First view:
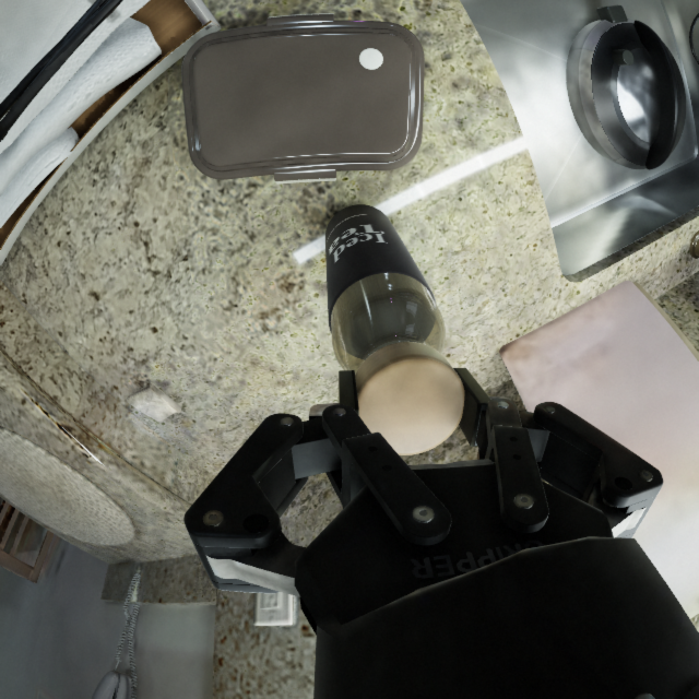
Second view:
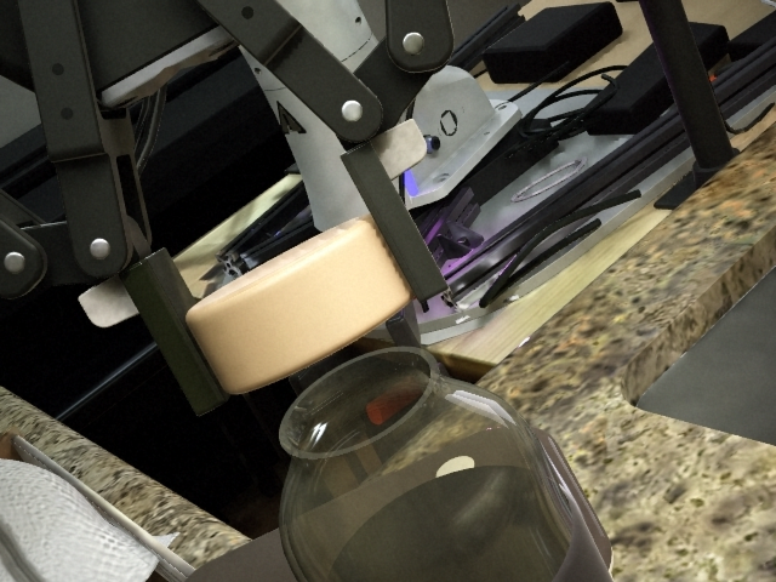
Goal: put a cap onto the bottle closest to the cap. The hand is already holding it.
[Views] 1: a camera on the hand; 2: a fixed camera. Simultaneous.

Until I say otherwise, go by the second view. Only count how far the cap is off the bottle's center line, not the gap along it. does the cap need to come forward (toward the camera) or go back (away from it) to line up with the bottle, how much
forward, 3 mm
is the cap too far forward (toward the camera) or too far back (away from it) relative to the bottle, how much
too far back, 3 mm
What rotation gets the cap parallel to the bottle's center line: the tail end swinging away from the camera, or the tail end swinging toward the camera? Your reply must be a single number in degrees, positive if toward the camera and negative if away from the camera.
17
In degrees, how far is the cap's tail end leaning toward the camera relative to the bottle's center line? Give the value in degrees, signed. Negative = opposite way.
-17
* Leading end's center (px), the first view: (403, 389)
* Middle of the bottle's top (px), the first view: (398, 371)
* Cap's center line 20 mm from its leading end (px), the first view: (411, 409)
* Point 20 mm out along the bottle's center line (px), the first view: (405, 398)
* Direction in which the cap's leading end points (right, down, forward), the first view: [-0.04, -0.34, 0.94]
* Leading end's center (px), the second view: (323, 342)
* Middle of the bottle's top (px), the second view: (357, 399)
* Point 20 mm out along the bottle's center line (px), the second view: (319, 330)
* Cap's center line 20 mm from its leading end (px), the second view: (281, 265)
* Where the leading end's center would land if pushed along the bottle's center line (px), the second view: (353, 395)
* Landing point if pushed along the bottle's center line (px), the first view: (397, 368)
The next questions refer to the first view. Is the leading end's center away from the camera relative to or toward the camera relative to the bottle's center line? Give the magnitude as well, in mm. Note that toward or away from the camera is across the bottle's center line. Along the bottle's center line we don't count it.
Toward, 3 mm
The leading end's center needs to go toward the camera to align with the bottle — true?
No
